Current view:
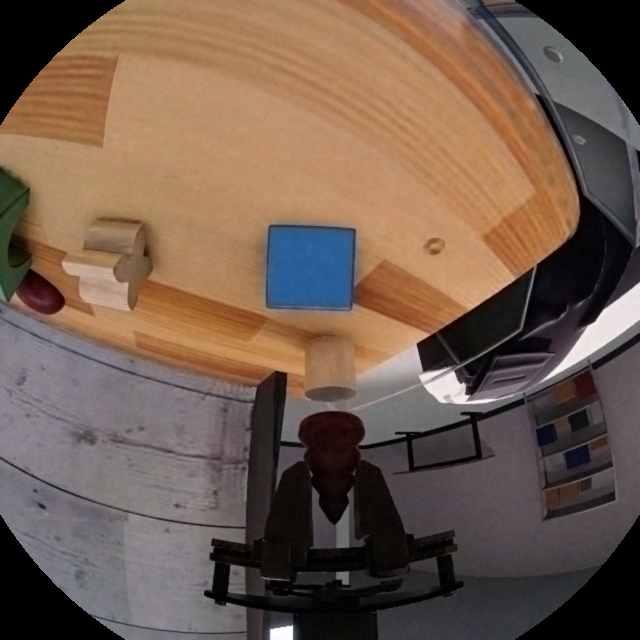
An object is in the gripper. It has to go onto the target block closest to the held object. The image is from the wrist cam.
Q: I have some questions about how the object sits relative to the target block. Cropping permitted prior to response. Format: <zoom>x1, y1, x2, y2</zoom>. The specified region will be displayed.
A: <zoom>250, 370, 480, 600</zoom>
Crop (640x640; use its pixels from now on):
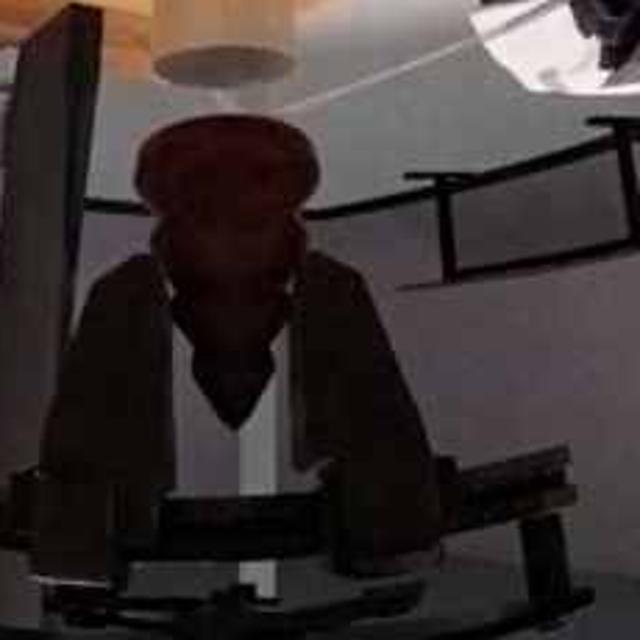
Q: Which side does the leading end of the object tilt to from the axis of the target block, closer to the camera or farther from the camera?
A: farther
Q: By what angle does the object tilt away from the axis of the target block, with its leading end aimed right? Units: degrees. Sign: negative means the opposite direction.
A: -1
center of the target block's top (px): (224, 70)
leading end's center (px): (225, 143)
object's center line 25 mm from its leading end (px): (230, 273)
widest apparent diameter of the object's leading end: 164 px
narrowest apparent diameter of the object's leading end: 65 px
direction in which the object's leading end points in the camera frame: [-0.01, -0.69, 0.73]
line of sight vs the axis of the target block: 73°
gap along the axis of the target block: 14.9 mm
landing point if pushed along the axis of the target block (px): (223, 67)
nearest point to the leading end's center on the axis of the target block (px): (226, 145)
